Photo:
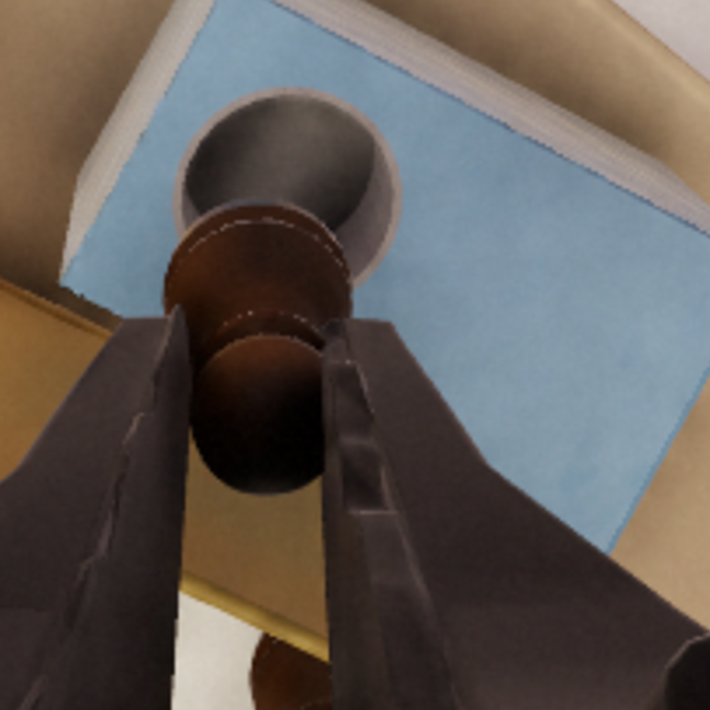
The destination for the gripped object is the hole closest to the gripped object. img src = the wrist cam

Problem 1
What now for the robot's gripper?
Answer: Tilt the gripped object's rear end 7 deg closer to the camera, pivoting on its leading end. Move the gripped object 4.2 mm right. Then push it straight in.
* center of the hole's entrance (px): [287, 200]
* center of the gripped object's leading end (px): [256, 278]
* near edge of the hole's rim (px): [268, 97]
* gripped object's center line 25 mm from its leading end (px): [268, 424]
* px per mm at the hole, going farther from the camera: 10.1
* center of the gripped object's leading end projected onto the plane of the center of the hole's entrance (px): [247, 220]
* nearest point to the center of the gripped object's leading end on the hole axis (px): [300, 255]
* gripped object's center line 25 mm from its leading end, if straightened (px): [272, 386]
